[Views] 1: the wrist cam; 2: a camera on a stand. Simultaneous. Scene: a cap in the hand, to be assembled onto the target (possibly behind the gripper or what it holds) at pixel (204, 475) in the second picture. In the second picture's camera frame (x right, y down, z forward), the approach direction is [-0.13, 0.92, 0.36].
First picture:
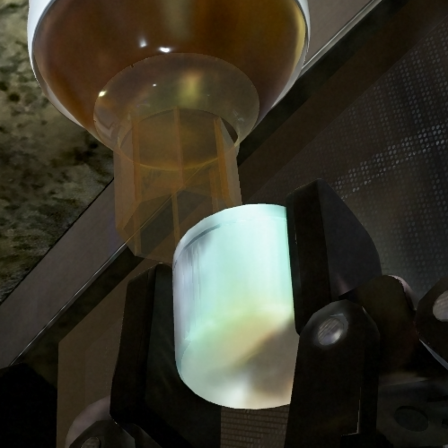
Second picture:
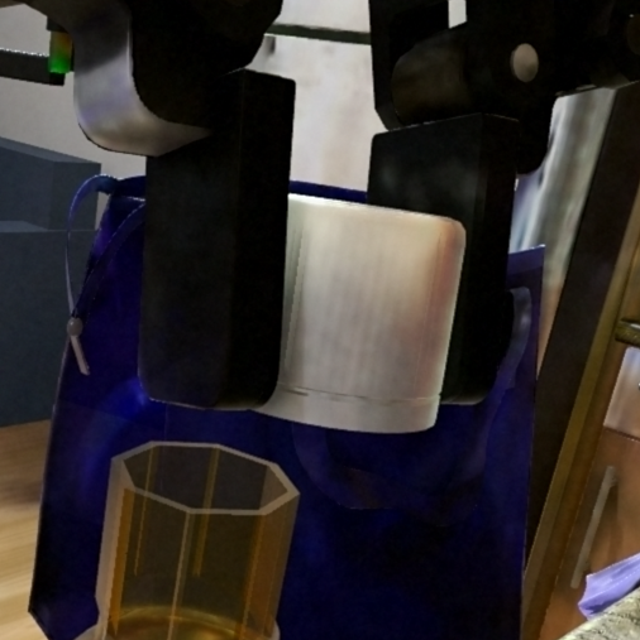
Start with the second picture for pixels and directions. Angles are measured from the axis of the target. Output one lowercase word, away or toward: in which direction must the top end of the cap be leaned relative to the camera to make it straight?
toward

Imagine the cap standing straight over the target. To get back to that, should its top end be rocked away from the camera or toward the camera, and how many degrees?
Toward the camera, 5 degrees.

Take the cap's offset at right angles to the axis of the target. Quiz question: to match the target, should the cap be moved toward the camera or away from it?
Toward it

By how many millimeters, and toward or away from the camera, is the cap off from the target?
3.7 mm away from the camera.

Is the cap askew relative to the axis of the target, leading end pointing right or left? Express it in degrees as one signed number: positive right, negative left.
1

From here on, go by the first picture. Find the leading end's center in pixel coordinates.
[253, 259]

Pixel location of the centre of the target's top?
[180, 226]

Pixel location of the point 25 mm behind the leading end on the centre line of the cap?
[267, 367]

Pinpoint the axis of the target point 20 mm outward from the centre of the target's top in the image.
[187, 311]

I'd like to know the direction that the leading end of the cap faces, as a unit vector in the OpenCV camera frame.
[-0.13, -0.69, 0.71]

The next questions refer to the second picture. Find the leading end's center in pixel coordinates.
[318, 399]

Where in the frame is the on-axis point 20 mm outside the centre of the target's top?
[227, 329]

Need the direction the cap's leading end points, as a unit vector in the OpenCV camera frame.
[-0.14, 0.95, 0.28]

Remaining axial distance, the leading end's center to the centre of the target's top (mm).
11.9 mm

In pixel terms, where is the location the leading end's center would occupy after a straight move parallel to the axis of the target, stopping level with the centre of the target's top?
[301, 481]

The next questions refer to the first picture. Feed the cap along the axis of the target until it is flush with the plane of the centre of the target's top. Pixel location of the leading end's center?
[246, 211]
